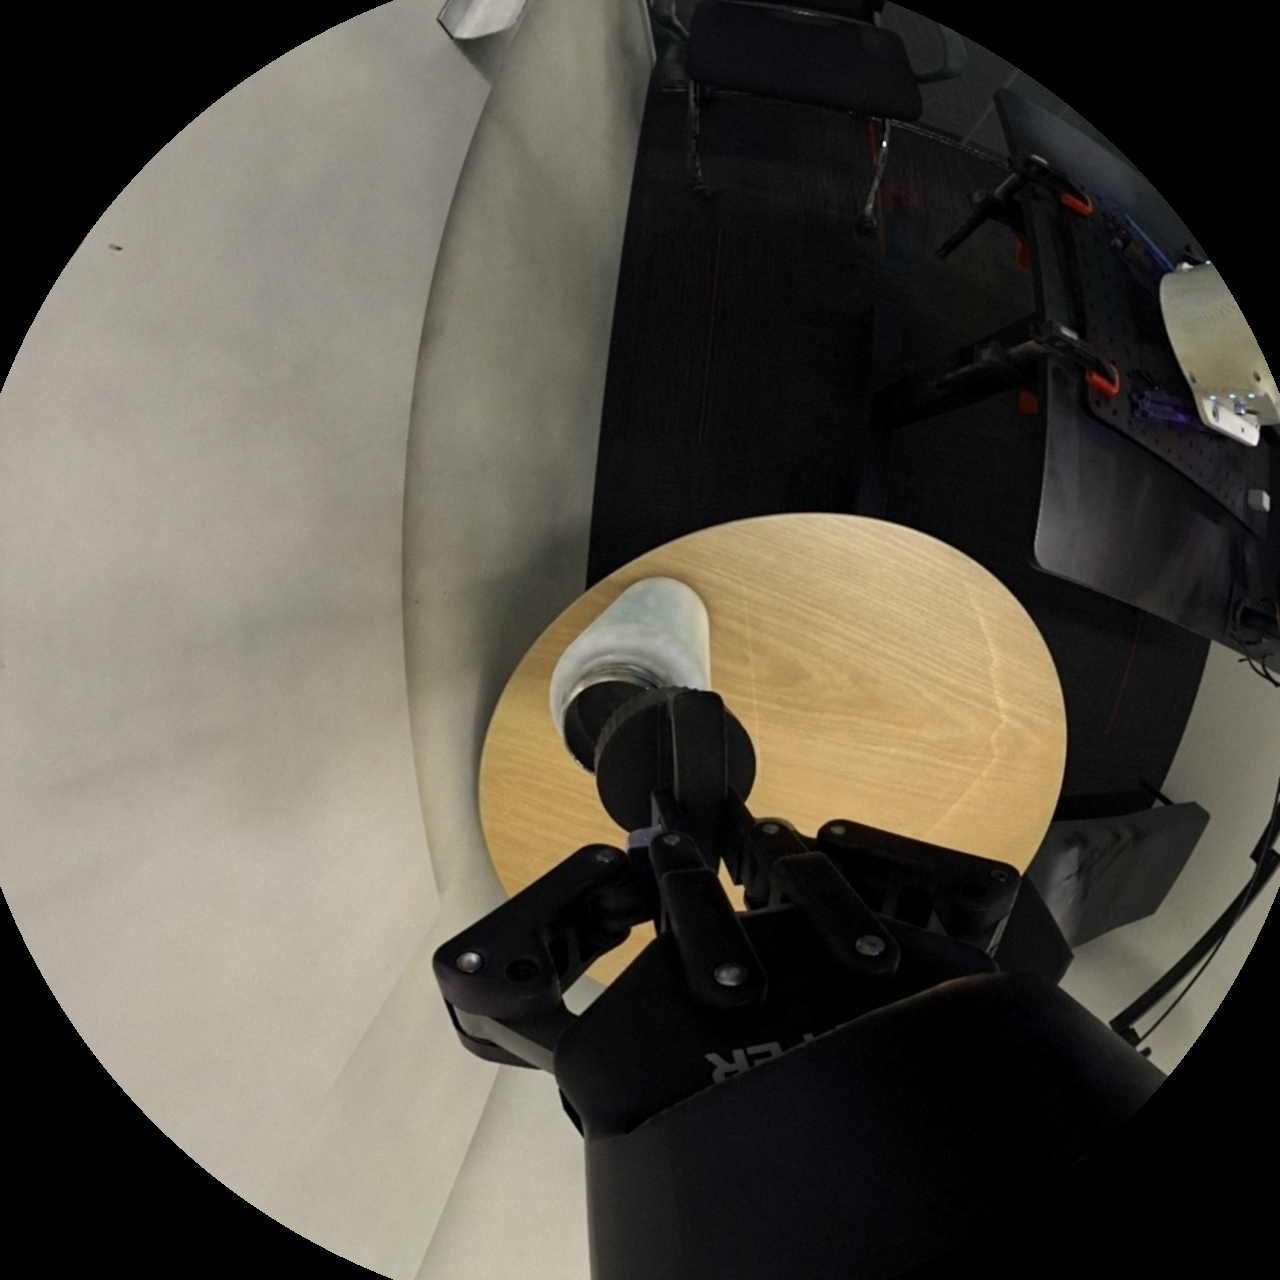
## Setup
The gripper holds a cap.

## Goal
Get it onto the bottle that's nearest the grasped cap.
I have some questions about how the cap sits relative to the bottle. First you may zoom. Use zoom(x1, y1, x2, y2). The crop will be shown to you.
zoom(460, 580, 840, 960)
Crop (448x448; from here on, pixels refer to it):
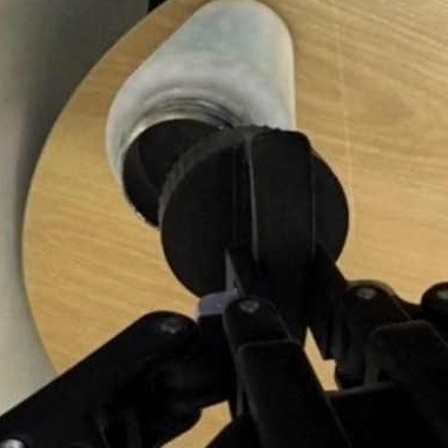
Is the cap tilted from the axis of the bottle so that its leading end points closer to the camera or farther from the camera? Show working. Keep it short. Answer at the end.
Leading end at x=248, y=209
50 mm back along its center line: x=274, y=274
If it were straight, that would be at x=236, y=286
The difference has a component of 18.0 px closer to the camera
At about 2.61 px/mm, that's 18.0 / 2.61 = 6.9 mm
Its tail end leans asin(6.9 / 50) = 8° that way, so its leading end points farther from the camera
=> farther
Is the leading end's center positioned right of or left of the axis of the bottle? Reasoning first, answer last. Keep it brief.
Leading end at x=248, y=209, bottle at x=184, y=180
Gap along the axis ≈ 11.3 mm
Pushed straight on, it lands at x=250, y=195
Its miss has a component of 67.4 px right
Scale that way ≈ 2.47 px/mm
Offset = 67.4 / 2.47 = 27.3 mm
=> right
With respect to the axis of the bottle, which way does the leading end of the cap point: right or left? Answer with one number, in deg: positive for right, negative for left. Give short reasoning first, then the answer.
Leading end at x=248, y=209
50 mm back along its center line: x=274, y=274
If it were straight, that would be at x=236, y=286
The difference has a component of 32.8 px right
At about 3.24 px/mm, that's 32.8 / 3.24 = 10.1 mm
Its tail end leans asin(10.1 / 50) = 12° that way, so its leading end points left
=> -12
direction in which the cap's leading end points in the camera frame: [-0.10, -0.17, 0.98]
